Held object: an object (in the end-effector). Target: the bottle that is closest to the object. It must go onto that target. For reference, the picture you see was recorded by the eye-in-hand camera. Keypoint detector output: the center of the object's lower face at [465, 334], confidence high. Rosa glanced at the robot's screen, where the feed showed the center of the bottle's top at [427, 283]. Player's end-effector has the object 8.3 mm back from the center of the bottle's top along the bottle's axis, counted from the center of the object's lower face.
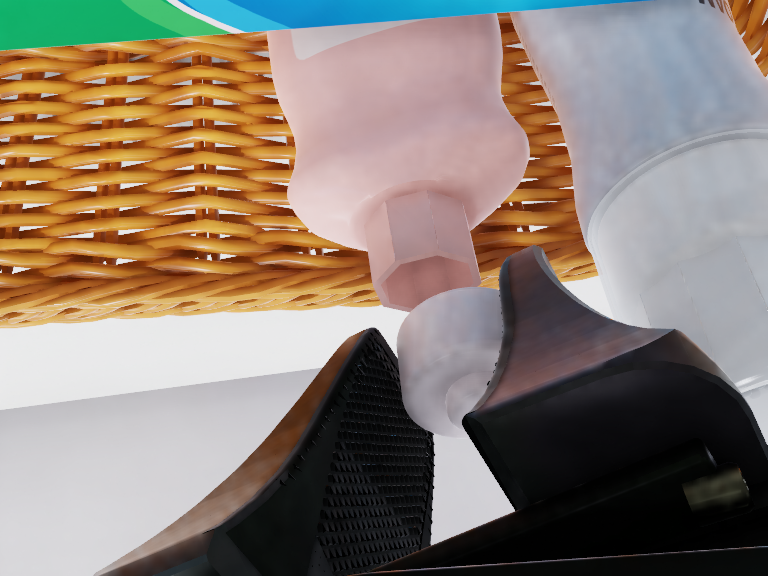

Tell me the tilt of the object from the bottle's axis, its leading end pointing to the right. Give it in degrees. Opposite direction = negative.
+0.8
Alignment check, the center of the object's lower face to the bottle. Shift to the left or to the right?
Left
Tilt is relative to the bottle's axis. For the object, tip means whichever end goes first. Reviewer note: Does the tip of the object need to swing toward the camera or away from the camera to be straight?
The tip needs to swing 12.9° toward the camera.
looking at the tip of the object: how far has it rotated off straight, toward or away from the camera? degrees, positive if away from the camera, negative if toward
+12.9°
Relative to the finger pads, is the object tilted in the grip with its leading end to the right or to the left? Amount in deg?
1.1 deg left
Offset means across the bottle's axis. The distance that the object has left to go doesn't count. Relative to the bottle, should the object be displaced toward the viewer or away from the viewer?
Toward the viewer
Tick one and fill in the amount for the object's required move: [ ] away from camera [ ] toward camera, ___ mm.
Toward camera, 6 mm
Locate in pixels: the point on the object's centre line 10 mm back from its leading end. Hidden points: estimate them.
[473, 376]
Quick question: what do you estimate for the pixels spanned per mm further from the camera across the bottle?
3.0
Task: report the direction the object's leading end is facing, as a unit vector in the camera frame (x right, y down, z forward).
[-0.07, -0.69, 0.72]
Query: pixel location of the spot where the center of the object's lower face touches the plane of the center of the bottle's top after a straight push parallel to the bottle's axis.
[457, 296]
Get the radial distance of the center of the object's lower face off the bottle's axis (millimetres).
8
